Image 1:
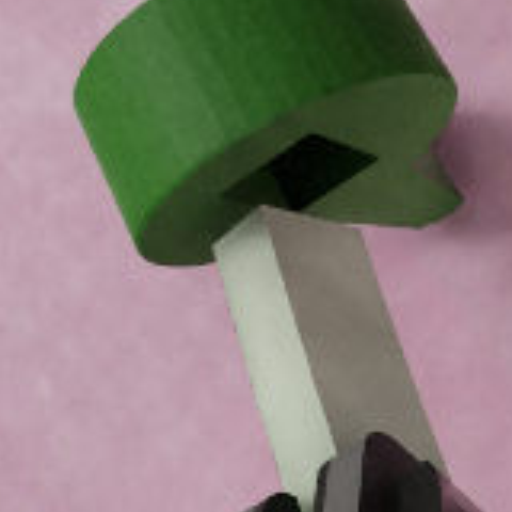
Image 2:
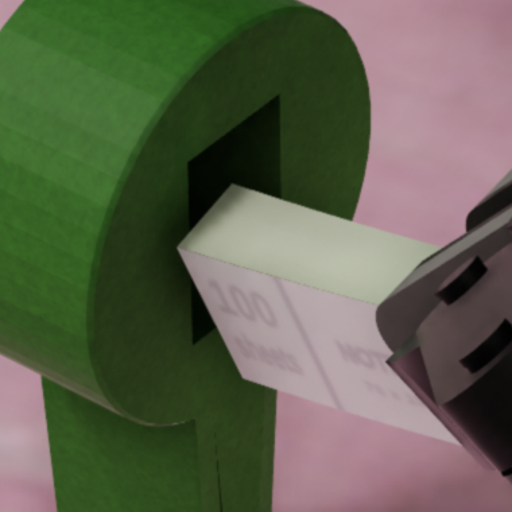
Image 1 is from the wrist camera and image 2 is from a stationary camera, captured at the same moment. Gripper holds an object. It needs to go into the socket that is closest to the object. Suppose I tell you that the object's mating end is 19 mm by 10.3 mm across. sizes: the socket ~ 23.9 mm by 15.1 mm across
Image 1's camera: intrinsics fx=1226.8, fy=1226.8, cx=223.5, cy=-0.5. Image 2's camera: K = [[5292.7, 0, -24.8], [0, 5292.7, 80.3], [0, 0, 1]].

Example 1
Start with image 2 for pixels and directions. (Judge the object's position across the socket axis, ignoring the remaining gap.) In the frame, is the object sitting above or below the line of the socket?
Below
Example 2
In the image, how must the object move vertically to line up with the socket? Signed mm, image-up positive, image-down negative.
+5.7 mm
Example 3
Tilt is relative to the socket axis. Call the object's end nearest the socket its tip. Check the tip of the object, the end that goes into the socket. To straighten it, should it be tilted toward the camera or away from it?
Toward the camera
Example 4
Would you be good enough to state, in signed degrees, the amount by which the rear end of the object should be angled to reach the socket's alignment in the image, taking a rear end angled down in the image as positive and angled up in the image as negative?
+8°
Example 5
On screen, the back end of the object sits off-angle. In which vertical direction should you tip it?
Down
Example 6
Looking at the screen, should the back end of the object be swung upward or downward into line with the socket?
downward
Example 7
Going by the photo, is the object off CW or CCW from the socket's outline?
It's off 14° CCW.
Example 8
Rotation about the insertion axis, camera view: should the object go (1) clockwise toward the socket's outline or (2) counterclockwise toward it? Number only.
1
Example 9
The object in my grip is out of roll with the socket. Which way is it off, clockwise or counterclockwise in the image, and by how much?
Counterclockwise, by 14°.
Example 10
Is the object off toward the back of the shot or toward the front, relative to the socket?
Toward the front
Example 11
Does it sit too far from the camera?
No.
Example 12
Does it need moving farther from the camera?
Yes.
